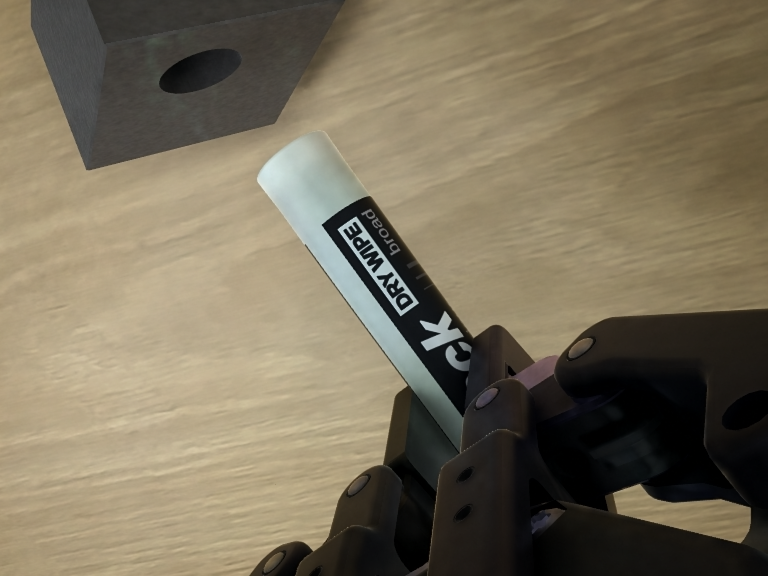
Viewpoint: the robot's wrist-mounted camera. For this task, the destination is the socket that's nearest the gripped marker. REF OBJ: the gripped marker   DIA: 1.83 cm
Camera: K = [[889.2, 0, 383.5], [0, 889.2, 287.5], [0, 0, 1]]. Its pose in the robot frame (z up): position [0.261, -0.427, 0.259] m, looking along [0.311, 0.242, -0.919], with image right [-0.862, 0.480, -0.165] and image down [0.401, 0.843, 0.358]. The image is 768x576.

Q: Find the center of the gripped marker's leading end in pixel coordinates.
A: [290, 156]

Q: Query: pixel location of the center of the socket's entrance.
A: [201, 71]

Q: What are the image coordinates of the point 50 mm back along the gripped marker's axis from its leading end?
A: [426, 342]

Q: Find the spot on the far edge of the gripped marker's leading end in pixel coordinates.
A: [294, 167]

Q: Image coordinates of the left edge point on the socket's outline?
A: [160, 87]

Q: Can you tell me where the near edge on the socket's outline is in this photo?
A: [192, 54]

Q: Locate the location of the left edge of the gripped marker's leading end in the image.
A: [256, 179]

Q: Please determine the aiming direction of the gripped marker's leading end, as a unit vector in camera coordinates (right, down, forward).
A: [-0.59, -0.80, 0.10]

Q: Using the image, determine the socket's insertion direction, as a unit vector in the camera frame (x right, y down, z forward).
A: [-0.39, -0.92, 0.11]

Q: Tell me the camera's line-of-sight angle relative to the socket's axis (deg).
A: 67°

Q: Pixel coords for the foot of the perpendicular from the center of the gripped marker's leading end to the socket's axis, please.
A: [244, 179]

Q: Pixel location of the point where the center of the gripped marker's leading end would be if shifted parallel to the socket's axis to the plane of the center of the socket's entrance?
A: [245, 47]

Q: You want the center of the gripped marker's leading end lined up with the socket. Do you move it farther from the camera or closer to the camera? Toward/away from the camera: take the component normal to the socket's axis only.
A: Farther

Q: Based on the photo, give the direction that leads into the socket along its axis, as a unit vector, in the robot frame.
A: [0.00, -0.93, -0.37]

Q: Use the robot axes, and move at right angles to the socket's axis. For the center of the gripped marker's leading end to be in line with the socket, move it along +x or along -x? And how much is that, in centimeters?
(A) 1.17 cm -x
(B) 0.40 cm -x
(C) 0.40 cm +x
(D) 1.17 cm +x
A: D

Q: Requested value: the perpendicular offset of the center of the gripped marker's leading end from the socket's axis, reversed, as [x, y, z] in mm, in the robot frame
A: [11.7, -0.4, 1.1]

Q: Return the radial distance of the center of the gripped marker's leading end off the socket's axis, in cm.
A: 1.17 cm
